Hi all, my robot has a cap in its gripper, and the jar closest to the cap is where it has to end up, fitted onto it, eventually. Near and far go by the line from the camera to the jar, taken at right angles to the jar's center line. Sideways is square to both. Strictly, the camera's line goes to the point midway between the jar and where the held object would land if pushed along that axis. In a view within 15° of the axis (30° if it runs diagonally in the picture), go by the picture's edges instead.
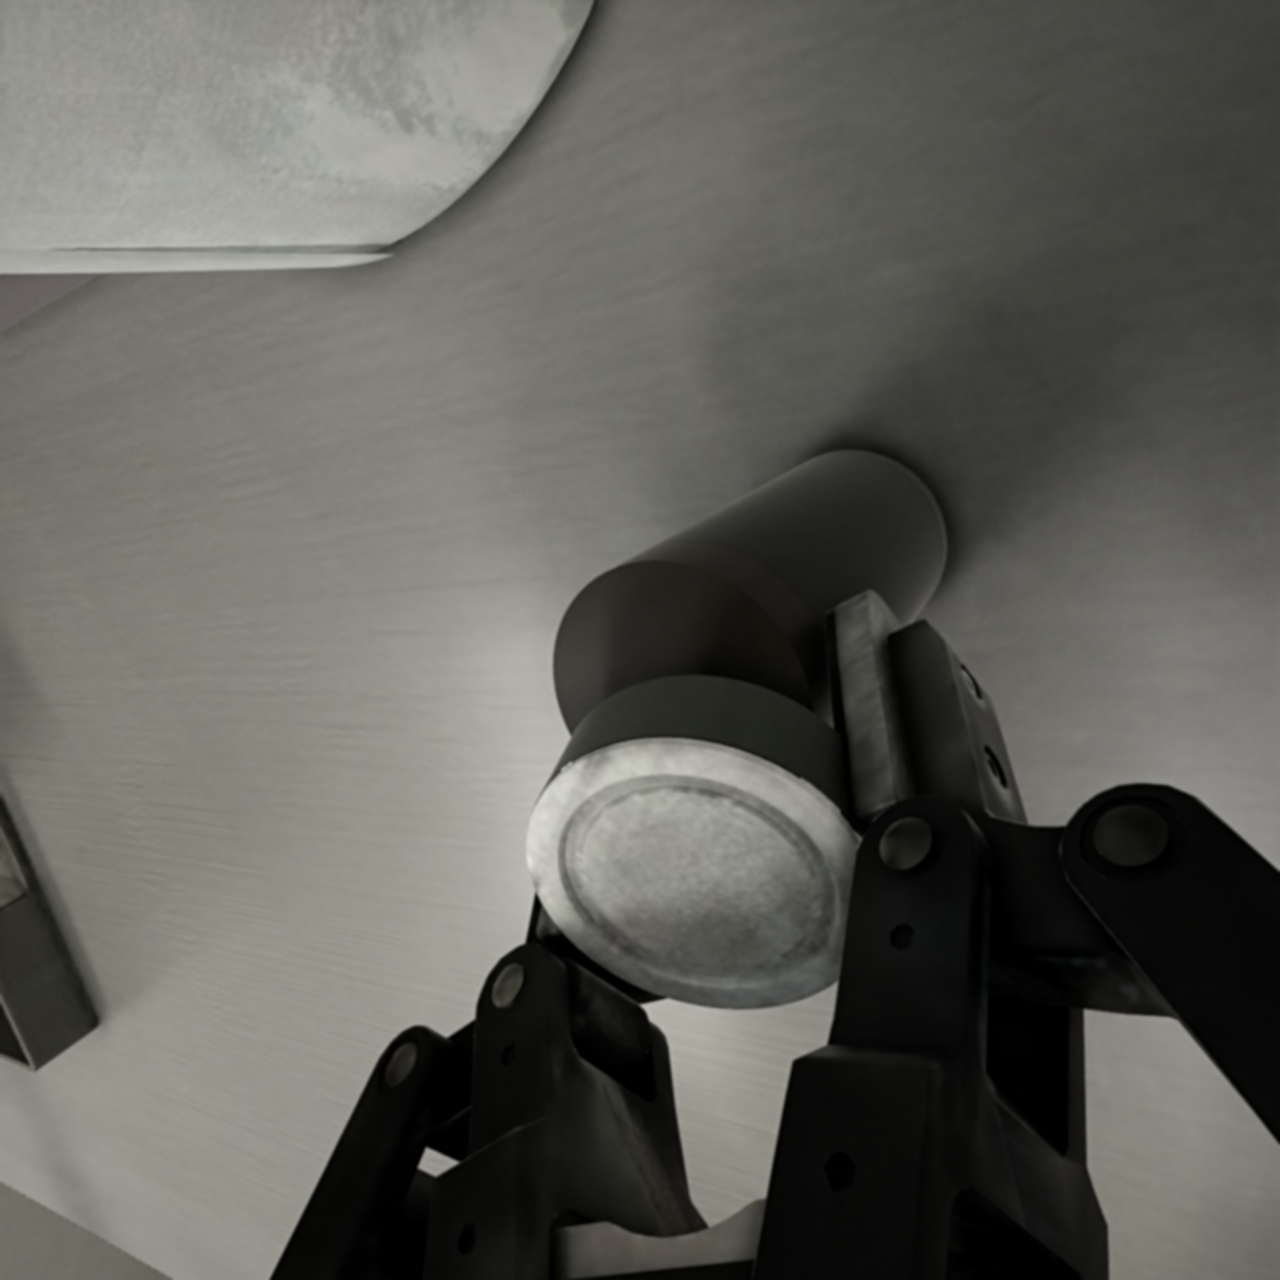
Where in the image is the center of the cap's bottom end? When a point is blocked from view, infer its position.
(714, 813)
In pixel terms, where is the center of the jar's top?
(674, 700)
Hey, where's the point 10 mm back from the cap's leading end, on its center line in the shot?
(698, 869)
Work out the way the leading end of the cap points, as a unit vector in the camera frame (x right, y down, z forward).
[0.25, -0.50, 0.83]
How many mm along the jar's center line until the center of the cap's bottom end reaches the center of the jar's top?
13 mm
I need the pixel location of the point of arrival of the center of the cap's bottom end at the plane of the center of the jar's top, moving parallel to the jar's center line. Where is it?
(752, 767)
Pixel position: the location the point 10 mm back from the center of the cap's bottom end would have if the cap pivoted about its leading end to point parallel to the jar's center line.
(679, 855)
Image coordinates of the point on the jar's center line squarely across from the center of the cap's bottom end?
(630, 739)
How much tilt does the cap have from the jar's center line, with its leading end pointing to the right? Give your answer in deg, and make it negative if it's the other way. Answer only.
-16
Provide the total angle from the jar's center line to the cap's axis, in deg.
16
